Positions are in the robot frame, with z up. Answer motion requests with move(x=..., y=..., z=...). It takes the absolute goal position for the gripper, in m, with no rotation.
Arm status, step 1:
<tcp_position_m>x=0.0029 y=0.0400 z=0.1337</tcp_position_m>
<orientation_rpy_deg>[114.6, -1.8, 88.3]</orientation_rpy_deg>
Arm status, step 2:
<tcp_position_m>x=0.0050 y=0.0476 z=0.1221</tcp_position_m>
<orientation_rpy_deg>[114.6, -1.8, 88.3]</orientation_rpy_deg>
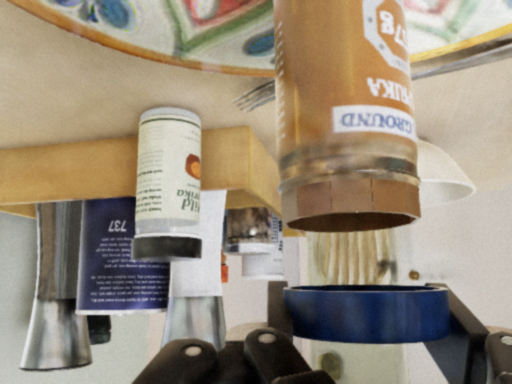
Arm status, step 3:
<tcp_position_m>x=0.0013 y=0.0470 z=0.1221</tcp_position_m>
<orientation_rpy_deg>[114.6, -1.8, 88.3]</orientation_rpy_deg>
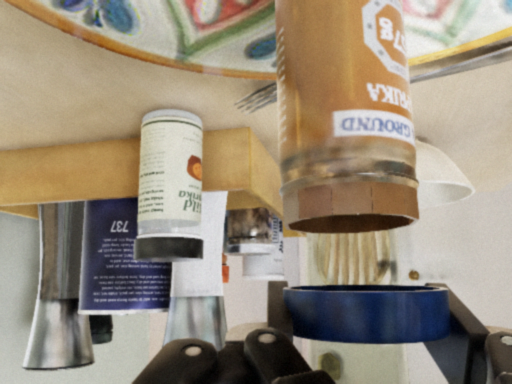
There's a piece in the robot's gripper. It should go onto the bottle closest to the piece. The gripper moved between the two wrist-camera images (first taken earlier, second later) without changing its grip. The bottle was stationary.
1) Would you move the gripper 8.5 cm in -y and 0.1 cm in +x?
move(x=0.0023, y=-0.0380, z=0.1221)
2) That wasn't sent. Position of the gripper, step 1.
x=0.0029 y=0.0400 z=0.1337
